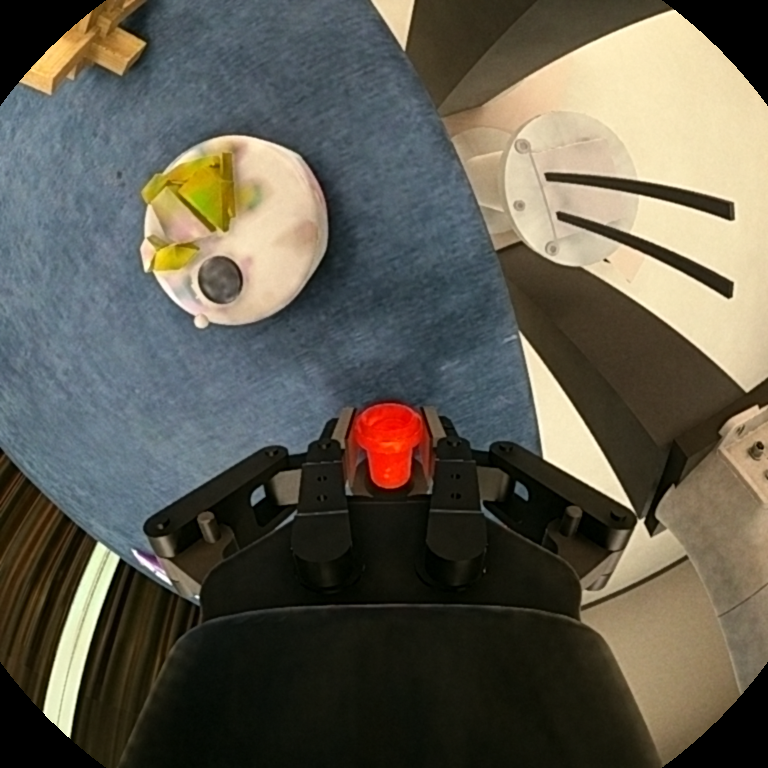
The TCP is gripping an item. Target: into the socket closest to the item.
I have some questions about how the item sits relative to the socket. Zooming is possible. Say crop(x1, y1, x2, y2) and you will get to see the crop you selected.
crop(280, 380, 440, 540)
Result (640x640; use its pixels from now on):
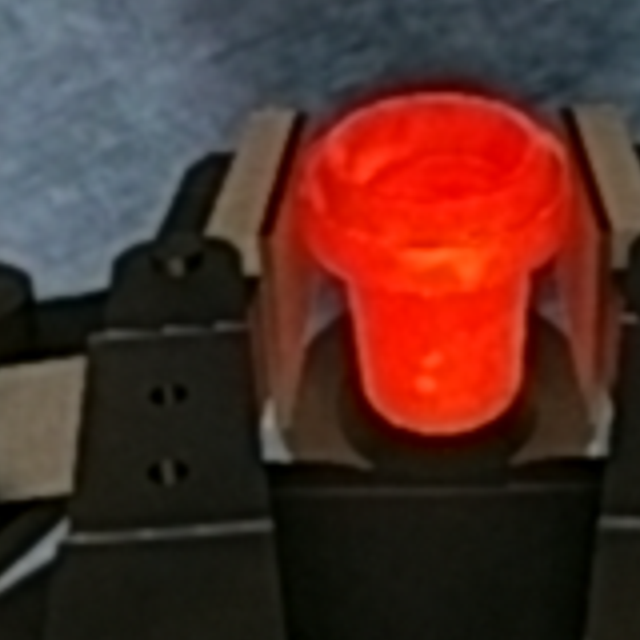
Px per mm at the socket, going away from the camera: 6.2
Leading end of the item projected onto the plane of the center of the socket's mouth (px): [442, 399]
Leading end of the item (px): [442, 388]
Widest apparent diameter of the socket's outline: 204 px
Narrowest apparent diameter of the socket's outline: 158 px
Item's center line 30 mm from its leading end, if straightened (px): [436, 218]
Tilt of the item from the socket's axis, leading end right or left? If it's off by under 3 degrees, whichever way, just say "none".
none
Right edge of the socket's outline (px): [540, 397]
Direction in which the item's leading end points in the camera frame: [0.04, 0.91, 0.41]
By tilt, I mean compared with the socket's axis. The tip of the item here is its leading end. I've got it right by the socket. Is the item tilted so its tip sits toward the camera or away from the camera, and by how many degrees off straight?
Tip toward the camera, 11.2°
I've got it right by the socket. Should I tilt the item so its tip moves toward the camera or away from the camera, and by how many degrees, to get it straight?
Tip away from the camera, 11.2°
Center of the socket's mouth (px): [438, 401]
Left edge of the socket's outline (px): [335, 404]
